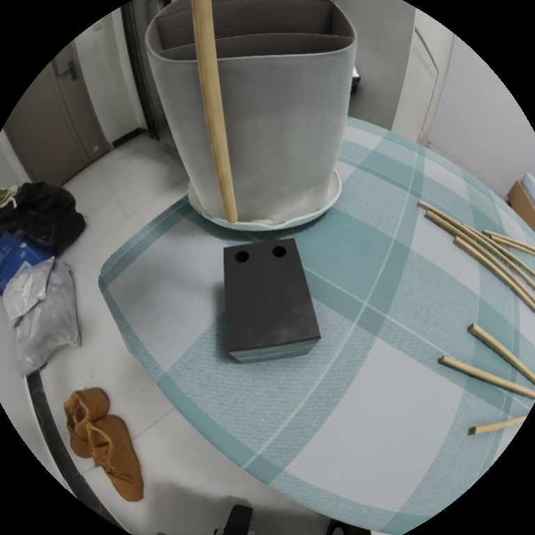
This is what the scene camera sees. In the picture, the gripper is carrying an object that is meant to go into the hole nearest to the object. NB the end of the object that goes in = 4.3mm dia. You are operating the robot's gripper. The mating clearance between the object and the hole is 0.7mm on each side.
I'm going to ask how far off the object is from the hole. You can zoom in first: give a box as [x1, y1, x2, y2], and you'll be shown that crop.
[130, 140, 300, 310]
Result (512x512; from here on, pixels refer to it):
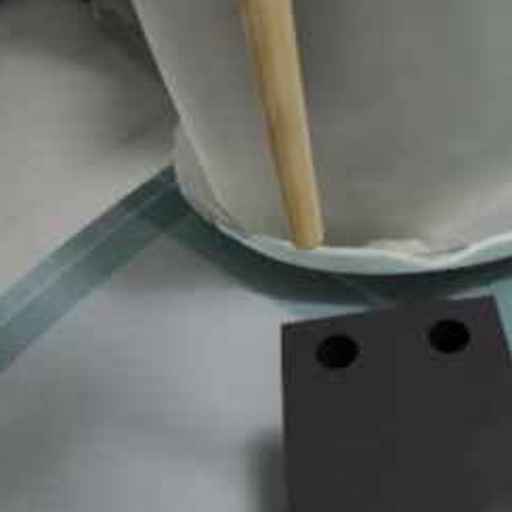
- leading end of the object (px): [308, 246]
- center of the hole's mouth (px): [336, 351]
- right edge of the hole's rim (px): [357, 346]
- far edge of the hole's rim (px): [332, 335]
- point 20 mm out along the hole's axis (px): [311, 241]
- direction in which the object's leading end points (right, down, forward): [0.07, 0.72, 0.70]
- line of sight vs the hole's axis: 38°
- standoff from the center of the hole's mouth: 20.9 mm
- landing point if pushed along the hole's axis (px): [335, 361]
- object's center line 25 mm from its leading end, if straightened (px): [262, 28]
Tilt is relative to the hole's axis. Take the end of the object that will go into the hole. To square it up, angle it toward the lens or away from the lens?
Away from the lens
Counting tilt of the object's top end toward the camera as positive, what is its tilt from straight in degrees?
-12°
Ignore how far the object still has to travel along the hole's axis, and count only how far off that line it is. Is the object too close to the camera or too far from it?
Too close
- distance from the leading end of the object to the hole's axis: 1.6 mm
